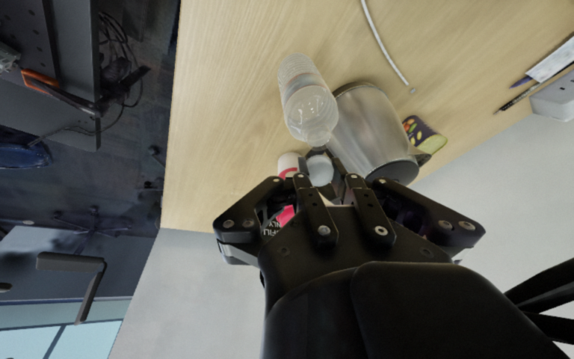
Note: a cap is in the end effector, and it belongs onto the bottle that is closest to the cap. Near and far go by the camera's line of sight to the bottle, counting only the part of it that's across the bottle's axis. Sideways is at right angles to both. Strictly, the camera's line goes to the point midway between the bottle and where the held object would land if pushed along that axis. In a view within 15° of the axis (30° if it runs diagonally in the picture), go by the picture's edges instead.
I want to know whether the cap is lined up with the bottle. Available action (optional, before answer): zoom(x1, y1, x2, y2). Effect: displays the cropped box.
zoom(260, 100, 360, 200)
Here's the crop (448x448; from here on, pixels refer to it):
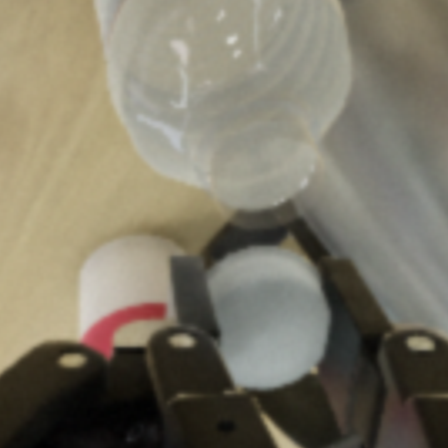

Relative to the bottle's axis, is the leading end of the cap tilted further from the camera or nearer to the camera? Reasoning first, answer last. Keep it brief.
If it were straight, the cap would be seen about 49° from end-on
It's seen about 30° from end-on
Its back end leans 49 - 30 = 19° nearer to the camera, so its leading end points further from the camera
Answer: further

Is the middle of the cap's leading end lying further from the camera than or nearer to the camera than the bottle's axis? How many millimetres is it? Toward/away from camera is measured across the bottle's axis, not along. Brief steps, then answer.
Leading end at (258, 308), bottle at (262, 167)
Gap along the axis ≈ 32.4 mm
Pushed straight on, it lands at (230, 212)
Its miss has a component of 30.9 px further from the camera
Scale that way ≈ 3.23 px/mm
Offset = 30.9 / 3.23 = 9.6 mm
Answer: further, 9.6 mm

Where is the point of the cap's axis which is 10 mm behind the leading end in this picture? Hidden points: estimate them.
(265, 331)

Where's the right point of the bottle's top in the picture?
(316, 147)

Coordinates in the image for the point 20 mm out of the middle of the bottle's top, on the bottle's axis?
(282, 223)

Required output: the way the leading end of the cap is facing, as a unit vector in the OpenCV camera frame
[0.01, -0.54, 0.84]

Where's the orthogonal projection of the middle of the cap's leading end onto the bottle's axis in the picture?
(296, 263)

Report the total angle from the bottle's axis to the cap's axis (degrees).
19°
